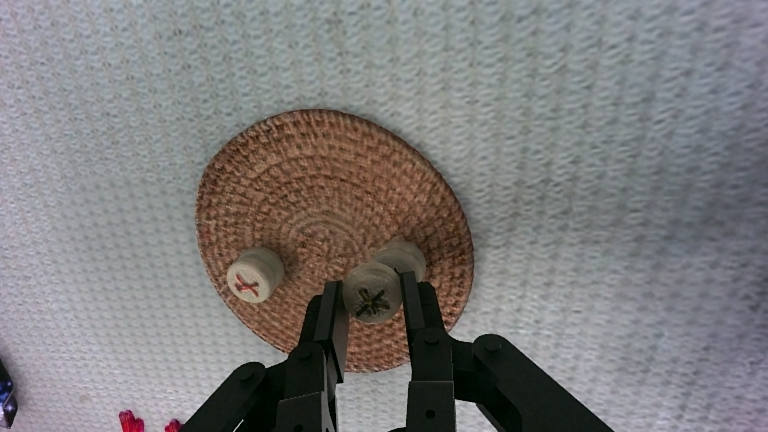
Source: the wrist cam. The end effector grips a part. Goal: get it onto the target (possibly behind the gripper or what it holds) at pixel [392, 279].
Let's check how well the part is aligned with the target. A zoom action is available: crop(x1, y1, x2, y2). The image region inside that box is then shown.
crop(310, 210, 430, 330)
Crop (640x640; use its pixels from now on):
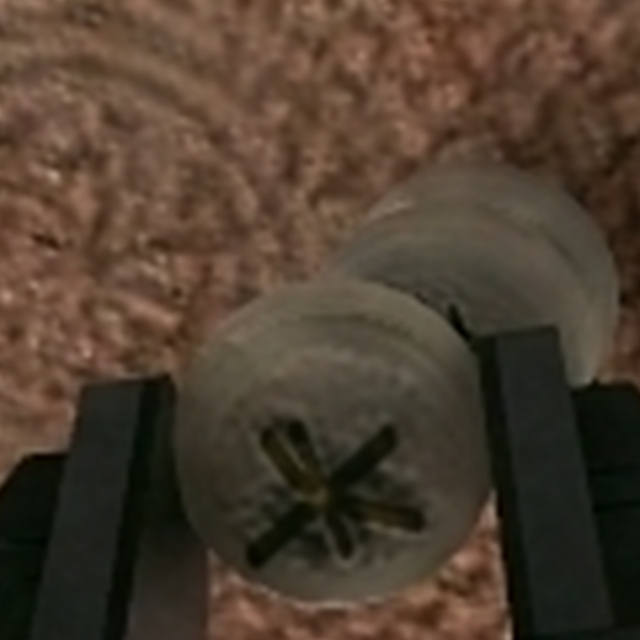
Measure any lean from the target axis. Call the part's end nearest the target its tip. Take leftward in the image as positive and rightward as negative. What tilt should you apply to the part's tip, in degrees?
-7°
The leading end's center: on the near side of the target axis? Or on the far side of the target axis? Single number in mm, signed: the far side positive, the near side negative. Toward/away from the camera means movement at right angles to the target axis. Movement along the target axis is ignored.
-1.2
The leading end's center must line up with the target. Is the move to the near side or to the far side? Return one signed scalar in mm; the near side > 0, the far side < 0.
-1.2
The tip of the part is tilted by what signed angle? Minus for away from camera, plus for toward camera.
-15°
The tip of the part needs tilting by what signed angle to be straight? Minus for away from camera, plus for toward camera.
+15°
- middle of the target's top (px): (439, 369)
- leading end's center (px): (337, 420)
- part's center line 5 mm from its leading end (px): (334, 444)
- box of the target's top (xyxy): [301, 246, 578, 489]
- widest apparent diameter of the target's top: 286 px
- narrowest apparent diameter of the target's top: 235 px
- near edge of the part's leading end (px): (386, 280)
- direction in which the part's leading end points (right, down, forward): [0.01, -0.20, 0.98]
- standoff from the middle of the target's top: 14.2 mm
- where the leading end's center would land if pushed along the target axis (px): (375, 331)
